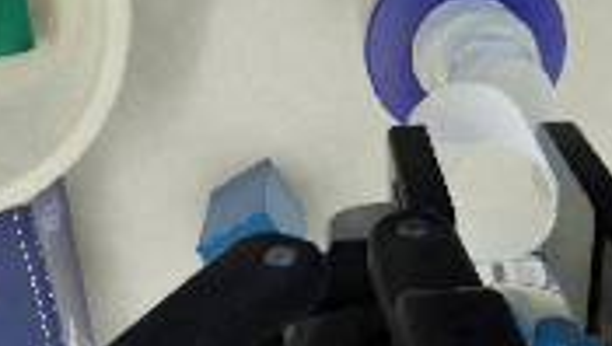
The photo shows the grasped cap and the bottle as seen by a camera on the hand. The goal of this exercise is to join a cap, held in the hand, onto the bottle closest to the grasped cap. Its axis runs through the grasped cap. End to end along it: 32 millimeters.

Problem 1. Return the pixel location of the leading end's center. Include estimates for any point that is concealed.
(464, 140)

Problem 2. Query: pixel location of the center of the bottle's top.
(510, 100)

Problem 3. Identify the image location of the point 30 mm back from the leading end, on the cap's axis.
(495, 204)

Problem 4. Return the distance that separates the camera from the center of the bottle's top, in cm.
18.9 cm

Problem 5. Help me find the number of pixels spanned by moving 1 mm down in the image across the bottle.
4.9

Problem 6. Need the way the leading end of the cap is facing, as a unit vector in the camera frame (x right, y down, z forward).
[-0.02, -0.35, 0.94]

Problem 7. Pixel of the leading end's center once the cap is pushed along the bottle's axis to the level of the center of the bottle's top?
(462, 138)

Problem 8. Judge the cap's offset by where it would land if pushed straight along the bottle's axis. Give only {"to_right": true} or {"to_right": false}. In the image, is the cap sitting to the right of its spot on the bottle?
{"to_right": false}

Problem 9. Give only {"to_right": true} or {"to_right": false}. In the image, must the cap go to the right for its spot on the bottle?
{"to_right": true}

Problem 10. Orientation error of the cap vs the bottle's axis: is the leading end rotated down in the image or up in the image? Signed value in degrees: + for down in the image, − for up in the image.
-3.8

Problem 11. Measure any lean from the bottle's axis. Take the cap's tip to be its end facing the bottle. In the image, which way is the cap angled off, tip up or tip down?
Tip up

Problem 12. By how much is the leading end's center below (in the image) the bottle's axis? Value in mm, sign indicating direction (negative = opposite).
8

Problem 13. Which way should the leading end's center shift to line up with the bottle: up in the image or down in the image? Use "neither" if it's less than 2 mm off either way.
Up

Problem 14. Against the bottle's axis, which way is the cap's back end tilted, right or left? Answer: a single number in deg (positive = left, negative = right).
-0.7
